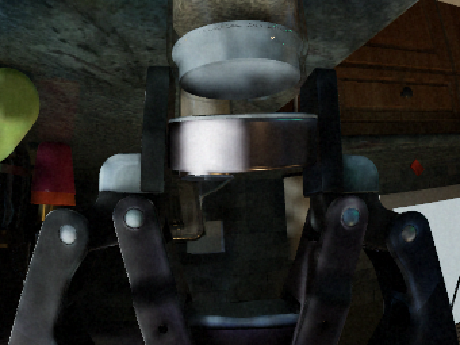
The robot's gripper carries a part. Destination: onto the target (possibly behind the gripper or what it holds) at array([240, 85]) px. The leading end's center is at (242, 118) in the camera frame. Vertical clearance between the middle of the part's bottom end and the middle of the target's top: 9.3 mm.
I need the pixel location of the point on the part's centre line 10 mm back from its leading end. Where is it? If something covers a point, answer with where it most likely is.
(243, 151)

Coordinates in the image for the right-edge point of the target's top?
(307, 81)

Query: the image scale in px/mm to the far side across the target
1.1

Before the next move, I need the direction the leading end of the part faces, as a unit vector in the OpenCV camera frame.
[-0.03, -0.99, 0.12]

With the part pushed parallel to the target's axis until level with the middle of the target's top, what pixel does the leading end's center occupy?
(240, 88)

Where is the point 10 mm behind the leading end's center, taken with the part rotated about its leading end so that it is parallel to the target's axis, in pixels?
(244, 150)

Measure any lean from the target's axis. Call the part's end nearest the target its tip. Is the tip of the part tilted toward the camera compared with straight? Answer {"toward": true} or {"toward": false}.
{"toward": true}

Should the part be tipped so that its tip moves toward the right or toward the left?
Its tip should move toward the left.

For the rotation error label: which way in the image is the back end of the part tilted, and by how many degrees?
Left, 2°

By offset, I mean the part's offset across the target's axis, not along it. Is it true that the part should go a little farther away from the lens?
No

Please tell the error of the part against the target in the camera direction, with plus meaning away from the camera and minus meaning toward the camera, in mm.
+3.1 mm

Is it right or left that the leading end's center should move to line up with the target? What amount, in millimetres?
Left, 0.1 mm
